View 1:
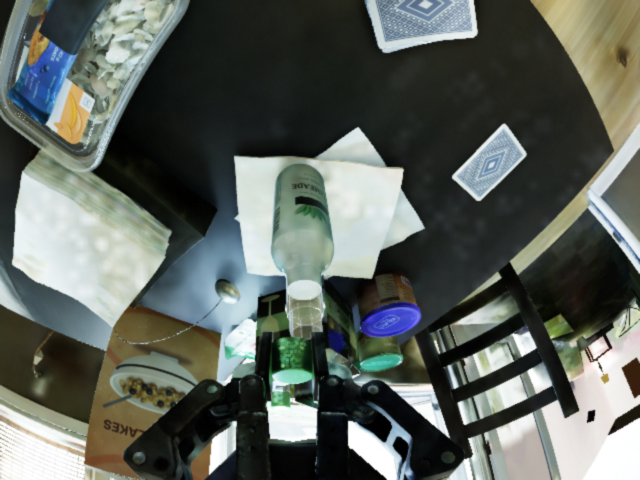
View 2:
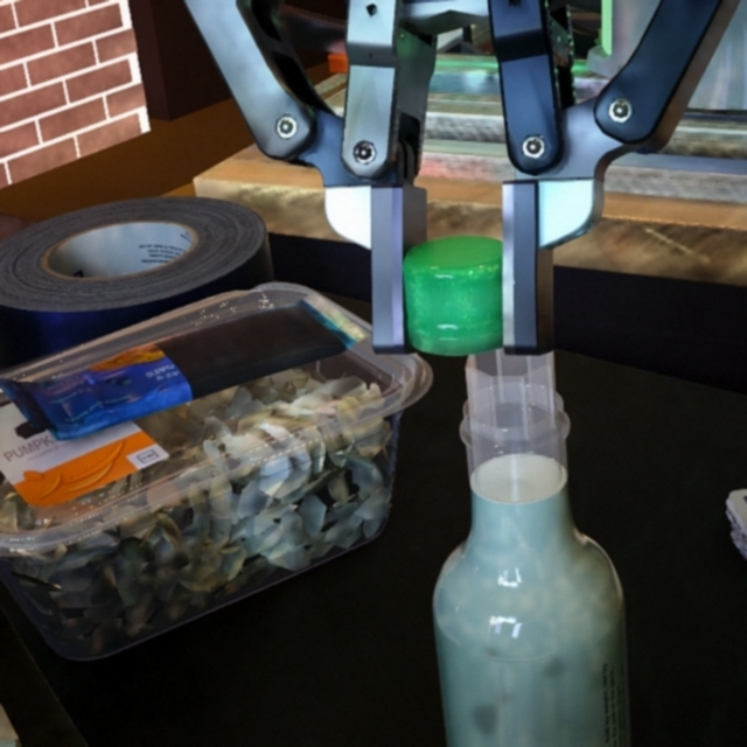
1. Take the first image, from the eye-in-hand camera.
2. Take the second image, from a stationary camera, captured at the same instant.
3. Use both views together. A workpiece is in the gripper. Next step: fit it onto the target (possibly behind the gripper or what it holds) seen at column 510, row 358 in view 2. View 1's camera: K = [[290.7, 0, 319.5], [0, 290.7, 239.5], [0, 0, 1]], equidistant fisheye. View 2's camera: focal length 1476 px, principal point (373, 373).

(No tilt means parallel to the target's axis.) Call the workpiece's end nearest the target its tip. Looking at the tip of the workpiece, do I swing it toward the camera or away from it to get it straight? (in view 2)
Away
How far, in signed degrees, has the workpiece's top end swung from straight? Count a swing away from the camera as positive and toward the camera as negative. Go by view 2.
+4°
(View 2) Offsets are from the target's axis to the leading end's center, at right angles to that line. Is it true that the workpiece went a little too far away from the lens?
No
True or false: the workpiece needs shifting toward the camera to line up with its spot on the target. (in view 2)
False
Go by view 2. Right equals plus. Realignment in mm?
10.1 mm
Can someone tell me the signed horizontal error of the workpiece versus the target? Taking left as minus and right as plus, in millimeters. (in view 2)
-10.1 mm
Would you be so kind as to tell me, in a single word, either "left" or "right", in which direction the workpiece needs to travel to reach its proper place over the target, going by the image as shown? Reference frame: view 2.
right
